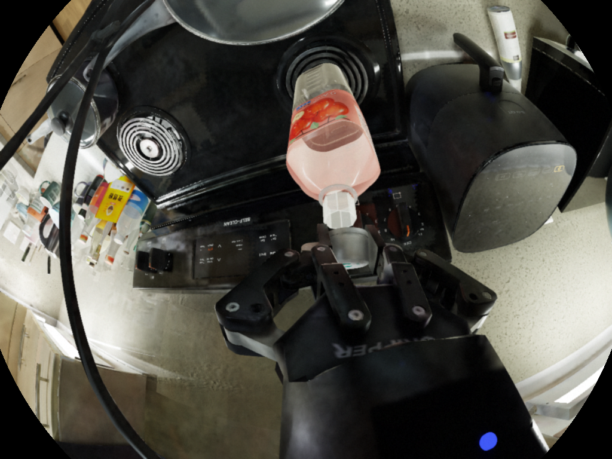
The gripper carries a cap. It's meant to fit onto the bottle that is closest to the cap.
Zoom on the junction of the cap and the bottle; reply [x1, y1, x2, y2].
[290, 200, 390, 300]
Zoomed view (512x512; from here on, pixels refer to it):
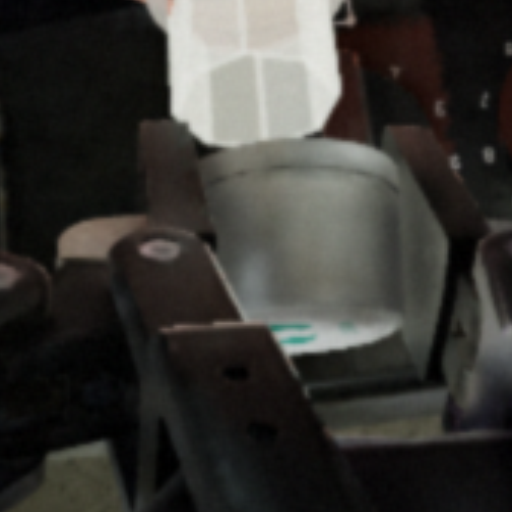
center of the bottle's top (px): (254, 103)
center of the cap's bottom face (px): (290, 176)
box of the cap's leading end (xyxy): [183, 134, 397, 212]
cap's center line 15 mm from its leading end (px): (296, 276)
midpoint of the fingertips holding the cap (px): (279, 184)
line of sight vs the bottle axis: 54 degrees

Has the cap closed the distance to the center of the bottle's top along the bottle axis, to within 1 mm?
no
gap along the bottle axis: 13.8 mm
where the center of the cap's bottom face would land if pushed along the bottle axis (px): (282, 99)

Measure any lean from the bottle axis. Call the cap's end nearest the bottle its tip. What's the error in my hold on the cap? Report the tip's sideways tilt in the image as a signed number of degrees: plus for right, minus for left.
2°

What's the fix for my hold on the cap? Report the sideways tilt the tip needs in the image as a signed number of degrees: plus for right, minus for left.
-2°

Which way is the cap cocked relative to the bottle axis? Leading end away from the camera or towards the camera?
towards

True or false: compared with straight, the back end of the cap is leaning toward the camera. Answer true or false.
false
